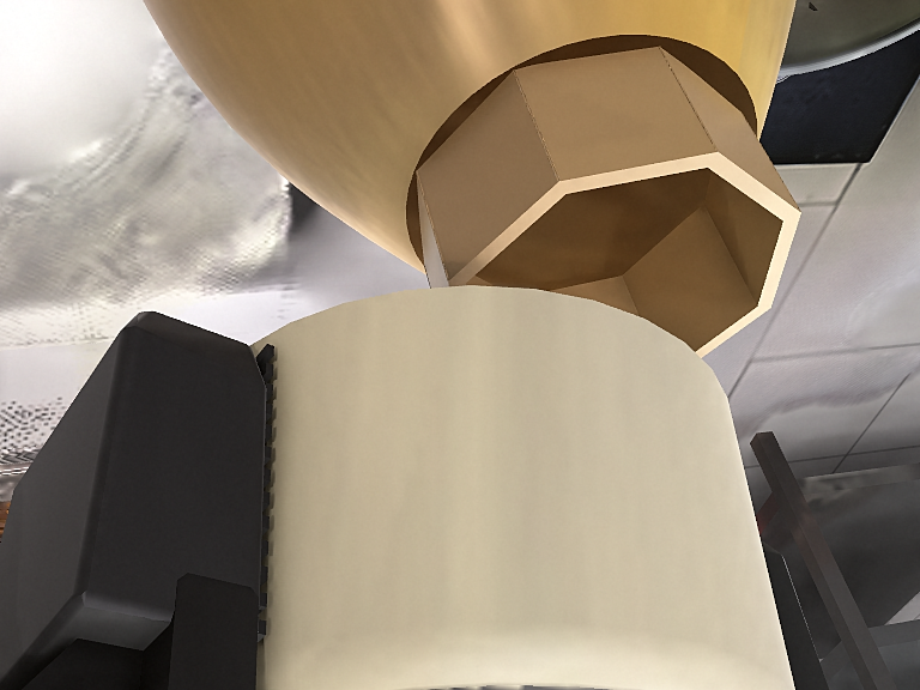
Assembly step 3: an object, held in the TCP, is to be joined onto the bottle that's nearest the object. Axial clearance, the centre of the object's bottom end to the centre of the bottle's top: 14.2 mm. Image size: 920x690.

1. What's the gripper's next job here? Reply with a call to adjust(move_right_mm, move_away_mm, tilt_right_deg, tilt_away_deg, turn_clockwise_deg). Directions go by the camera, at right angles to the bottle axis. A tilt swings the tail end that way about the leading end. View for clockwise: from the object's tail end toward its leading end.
adjust(15.3, 8.8, 10, 3, 0)

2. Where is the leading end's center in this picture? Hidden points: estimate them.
(460, 445)

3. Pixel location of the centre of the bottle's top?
(621, 295)

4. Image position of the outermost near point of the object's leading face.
(377, 276)

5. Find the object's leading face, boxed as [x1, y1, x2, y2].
[192, 267, 727, 564]

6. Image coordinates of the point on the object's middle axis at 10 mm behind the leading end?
(466, 576)

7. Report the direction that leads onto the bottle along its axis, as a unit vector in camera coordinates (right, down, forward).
[-0.22, -0.77, 0.60]

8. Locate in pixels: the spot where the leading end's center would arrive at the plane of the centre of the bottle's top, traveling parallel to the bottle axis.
(420, 294)

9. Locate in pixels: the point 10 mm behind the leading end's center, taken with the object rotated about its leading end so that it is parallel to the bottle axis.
(494, 573)

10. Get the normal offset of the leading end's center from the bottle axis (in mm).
17.7
